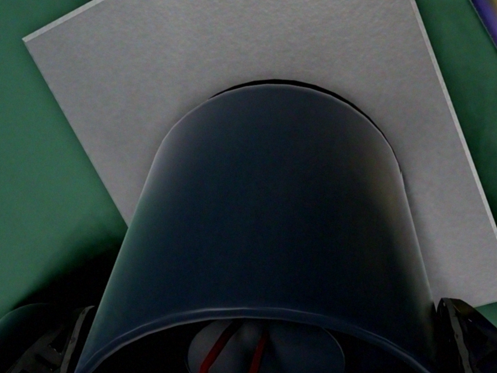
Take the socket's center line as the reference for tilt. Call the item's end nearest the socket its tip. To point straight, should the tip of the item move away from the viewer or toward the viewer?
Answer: away
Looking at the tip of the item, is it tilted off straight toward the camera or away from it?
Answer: Toward
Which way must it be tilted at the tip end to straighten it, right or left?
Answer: right
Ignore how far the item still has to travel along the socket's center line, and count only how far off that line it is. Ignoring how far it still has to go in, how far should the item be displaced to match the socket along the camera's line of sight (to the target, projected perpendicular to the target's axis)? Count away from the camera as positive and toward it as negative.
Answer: +5.2 mm
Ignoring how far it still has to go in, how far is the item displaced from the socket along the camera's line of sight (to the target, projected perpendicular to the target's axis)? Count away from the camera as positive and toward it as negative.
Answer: -5.2 mm
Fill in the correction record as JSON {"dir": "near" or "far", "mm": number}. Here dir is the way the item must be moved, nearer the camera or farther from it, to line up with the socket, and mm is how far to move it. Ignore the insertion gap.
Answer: {"dir": "far", "mm": 5.2}
